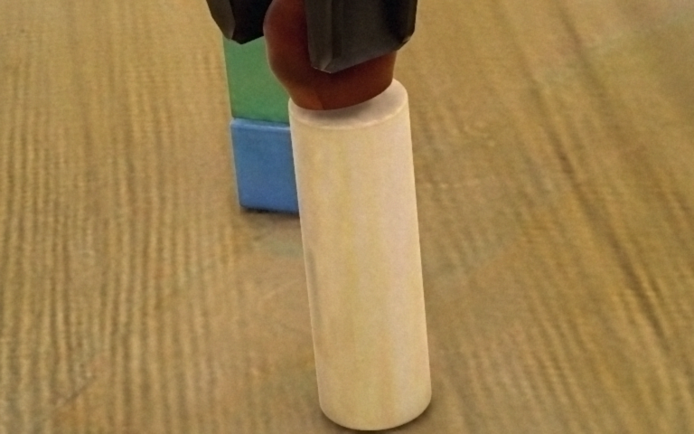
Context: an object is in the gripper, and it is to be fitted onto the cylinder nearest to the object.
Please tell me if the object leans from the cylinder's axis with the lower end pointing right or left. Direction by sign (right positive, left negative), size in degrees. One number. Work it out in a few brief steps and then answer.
Lower end at (342, 87)
10 mm back along its center line: (333, 49)
If it were straight, that would be at (338, 50)
The difference has a component of 5.1 px left
At about 4.14 px/mm, that's 5.1 / 4.14 = 1.2 mm
Its rear end leans asin(1.2 / 10) = 7° that way, so its lower end points right
Answer: 7

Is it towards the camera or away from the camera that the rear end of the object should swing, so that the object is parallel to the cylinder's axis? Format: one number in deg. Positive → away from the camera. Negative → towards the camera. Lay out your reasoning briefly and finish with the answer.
Lower end at (342, 87)
10 mm back along its center line: (333, 49)
If it were straight, that would be at (338, 50)
The difference has a component of 1.3 px away from the camera
At about 1.84 px/mm, that's 1.3 / 1.84 = 0.7 mm
Its rear end leans asin(0.7 / 10) = 4° that way, so its lower end points towards the camera
Answer: -4

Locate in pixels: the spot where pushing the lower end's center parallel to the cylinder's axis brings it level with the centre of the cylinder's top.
(343, 100)
